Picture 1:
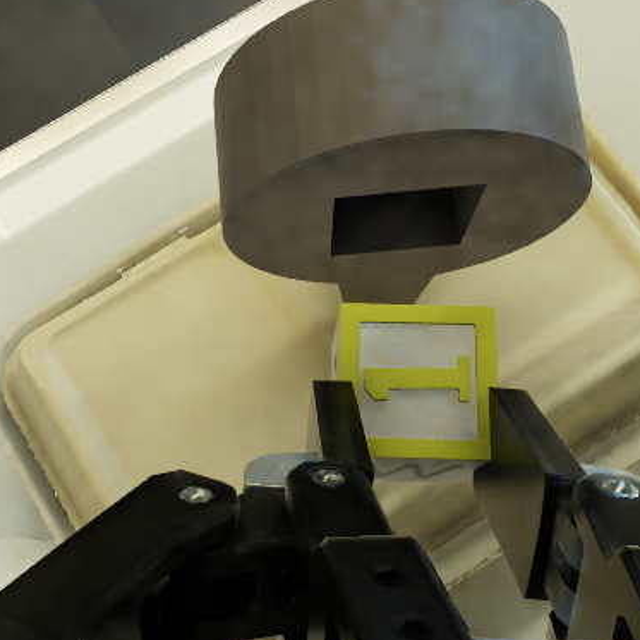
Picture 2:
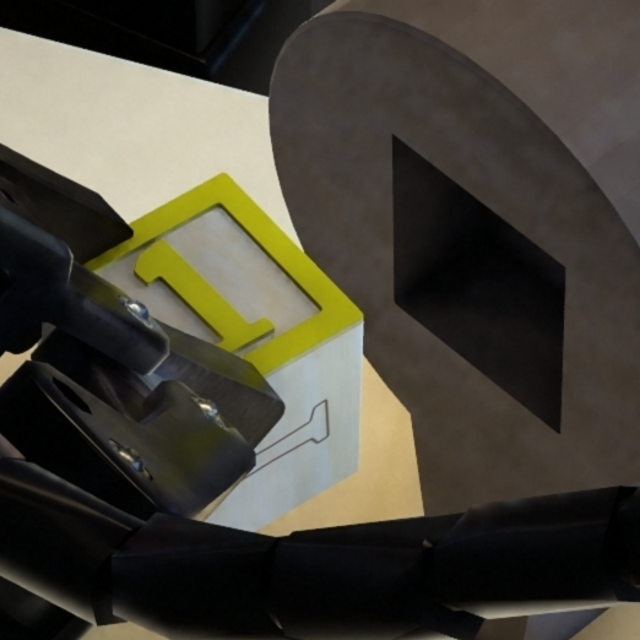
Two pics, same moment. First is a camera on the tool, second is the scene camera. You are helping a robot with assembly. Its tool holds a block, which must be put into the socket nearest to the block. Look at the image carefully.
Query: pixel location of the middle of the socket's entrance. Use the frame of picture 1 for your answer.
[402, 222]
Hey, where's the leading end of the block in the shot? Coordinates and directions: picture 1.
[406, 329]
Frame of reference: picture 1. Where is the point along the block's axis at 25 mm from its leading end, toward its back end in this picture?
[407, 450]
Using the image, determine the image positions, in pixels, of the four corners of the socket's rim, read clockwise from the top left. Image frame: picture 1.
[334, 198], [487, 183], [460, 244], [330, 256]
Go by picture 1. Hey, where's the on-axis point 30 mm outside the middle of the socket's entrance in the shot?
[417, 351]
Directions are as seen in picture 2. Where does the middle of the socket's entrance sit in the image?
[476, 285]
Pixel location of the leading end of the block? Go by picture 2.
[293, 322]
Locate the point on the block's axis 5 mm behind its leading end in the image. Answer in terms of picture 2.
[261, 340]
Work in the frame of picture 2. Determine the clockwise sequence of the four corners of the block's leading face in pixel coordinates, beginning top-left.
[224, 170], [365, 315], [360, 471], [226, 328]
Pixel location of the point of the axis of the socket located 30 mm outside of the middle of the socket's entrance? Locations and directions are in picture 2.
[306, 410]
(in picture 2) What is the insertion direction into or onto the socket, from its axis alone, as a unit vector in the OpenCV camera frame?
[0.73, -0.53, 0.42]
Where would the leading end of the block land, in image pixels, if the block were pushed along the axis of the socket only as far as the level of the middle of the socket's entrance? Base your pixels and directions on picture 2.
[457, 204]
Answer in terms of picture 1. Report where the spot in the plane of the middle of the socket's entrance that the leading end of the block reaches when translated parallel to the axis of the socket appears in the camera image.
[390, 200]
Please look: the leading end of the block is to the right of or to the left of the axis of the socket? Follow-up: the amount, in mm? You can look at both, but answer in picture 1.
Left, 1.8 mm
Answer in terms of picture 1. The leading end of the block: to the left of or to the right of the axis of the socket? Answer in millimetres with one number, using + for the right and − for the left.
-1.8
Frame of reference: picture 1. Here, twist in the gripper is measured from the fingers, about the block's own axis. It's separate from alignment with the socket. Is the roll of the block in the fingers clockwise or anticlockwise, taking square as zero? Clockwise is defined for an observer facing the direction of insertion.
Anticlockwise
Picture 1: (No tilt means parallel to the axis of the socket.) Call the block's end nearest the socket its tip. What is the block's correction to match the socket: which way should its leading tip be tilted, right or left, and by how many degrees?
Left, 5.9 degrees
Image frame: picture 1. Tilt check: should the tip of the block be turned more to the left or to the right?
left
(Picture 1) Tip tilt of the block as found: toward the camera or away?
As found, the tip is tilted 1.8° away from the camera.
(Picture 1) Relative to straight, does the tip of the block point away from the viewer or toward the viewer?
away
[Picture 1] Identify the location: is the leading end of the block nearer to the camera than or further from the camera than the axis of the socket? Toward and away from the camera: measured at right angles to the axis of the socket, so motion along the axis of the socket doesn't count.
Nearer
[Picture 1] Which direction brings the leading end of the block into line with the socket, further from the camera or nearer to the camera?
Further
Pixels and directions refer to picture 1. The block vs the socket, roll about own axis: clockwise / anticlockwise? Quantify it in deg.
Clockwise, 1.7 degrees
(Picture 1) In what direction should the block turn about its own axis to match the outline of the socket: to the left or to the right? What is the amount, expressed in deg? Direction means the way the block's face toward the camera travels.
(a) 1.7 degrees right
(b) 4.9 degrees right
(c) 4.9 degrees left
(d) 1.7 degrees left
d
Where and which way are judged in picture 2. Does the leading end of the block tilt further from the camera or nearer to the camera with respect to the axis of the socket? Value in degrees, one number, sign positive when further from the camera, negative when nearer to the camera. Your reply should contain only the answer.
-2.4
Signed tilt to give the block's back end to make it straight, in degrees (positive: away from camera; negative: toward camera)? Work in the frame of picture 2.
-2.4°
